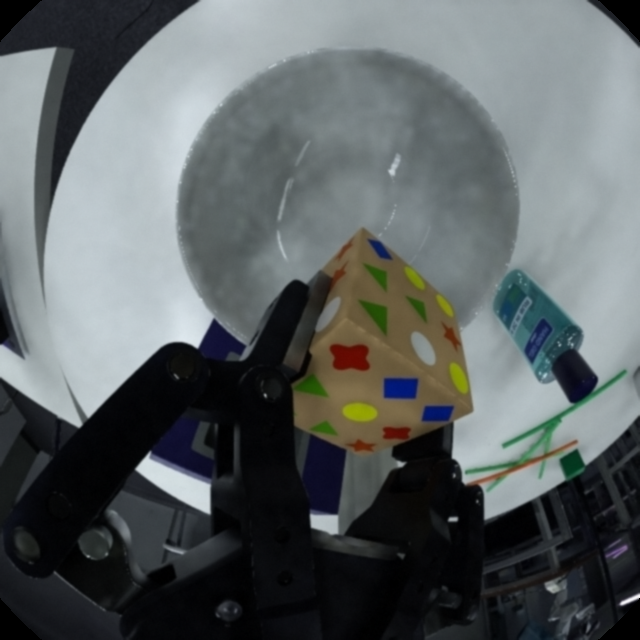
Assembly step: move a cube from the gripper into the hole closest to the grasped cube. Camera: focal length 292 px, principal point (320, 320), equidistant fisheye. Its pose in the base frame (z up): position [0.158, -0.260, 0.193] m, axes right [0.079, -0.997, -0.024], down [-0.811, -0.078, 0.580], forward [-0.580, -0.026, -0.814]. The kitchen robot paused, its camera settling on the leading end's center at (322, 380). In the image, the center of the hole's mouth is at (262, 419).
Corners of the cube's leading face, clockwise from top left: (286, 308), (372, 362), (363, 458), (247, 404)
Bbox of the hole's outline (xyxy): [202, 360, 310, 478]
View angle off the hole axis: 28°
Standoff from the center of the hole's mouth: 66.2 mm
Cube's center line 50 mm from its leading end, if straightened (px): (407, 320)
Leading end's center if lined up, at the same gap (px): (321, 379)
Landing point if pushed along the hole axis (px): (262, 419)
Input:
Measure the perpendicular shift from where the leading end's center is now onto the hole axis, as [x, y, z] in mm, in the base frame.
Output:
[0.3, 0.5, 0.0]
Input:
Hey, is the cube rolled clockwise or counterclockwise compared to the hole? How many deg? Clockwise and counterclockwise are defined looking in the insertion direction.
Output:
Clockwise, 4°
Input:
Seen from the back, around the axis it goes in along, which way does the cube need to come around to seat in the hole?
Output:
Counterclockwise
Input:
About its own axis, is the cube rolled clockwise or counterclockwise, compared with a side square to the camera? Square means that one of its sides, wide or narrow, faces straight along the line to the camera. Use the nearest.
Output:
Counterclockwise
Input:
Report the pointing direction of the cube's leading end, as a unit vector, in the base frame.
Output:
[-0.85, 0.50, -0.17]
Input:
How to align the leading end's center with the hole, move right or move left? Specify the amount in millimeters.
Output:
Left, 0.6 mm
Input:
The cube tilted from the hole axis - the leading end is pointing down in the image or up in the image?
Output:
Down
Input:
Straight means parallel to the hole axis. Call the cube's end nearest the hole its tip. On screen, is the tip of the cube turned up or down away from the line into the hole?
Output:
down
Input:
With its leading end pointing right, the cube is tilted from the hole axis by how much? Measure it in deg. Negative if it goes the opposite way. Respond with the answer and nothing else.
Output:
-1
